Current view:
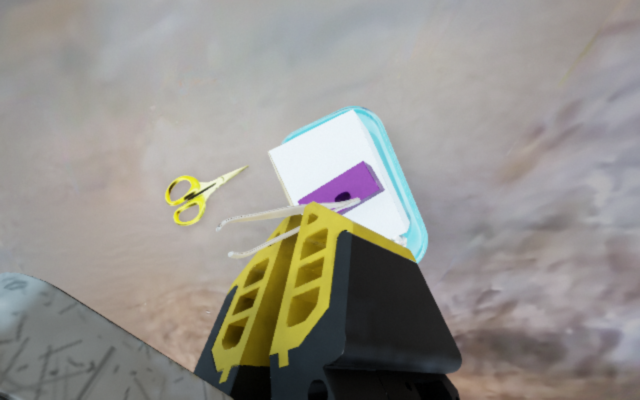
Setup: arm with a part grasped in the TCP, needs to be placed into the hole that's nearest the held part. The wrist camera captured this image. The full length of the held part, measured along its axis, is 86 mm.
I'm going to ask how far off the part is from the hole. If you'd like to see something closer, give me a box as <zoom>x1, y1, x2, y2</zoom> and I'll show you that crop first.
<zoom>310, 160, 410, 260</zoom>
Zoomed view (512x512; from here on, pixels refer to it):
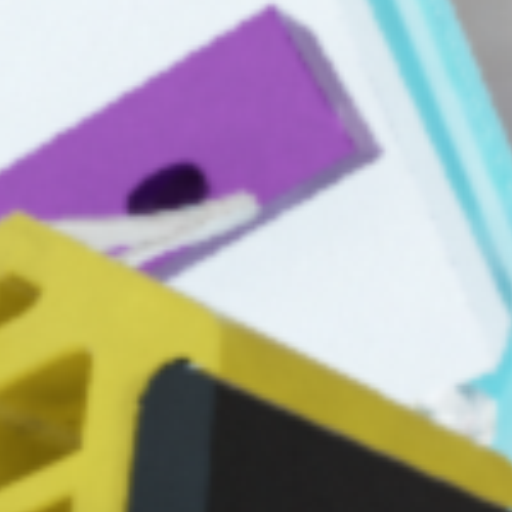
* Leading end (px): [243, 209]
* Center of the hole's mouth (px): [167, 197]
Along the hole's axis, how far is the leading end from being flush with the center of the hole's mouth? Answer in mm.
Can't tell exactly from nearly end-on: roughly 10 to 32 mm. A look from the side would help.
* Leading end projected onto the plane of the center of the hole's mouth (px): [283, 205]
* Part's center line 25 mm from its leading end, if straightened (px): [196, 214]
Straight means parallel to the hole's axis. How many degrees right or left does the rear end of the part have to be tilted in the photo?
18° right.
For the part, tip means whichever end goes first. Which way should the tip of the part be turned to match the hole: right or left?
Left
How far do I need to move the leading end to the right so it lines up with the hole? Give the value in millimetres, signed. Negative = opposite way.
-13.0
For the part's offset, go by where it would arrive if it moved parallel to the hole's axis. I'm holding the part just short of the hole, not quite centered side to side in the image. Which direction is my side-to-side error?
Rightward.
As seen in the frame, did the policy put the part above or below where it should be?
Below
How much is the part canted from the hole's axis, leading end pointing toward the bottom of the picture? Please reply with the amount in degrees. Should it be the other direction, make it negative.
-7
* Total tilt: 20°
